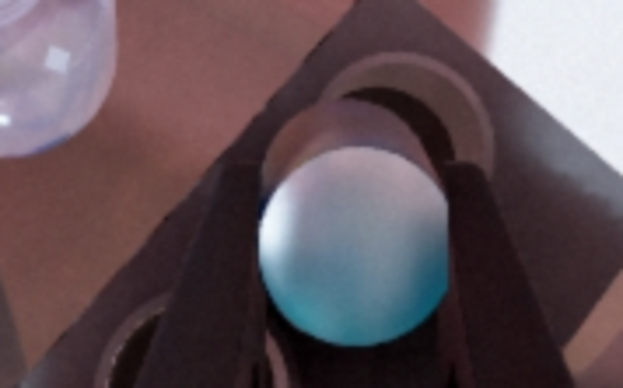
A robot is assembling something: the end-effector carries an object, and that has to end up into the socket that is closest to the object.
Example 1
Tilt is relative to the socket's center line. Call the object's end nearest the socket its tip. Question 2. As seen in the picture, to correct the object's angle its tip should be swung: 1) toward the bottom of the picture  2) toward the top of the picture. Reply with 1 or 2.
1
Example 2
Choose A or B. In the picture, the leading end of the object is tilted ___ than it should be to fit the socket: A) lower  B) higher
B
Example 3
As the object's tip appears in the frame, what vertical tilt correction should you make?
Tip tilted down
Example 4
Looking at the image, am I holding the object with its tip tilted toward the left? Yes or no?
No
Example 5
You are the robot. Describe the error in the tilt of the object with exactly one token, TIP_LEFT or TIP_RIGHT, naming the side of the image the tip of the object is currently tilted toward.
TIP_RIGHT
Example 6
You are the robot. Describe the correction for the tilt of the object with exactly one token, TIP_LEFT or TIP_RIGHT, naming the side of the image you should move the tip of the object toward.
TIP_LEFT
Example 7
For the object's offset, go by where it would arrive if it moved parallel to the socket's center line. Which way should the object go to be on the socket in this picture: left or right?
right
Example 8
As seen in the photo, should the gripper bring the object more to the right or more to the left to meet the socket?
It should bring it more to the right.
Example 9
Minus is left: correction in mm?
6.5 mm
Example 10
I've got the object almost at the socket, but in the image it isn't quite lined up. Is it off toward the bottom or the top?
bottom
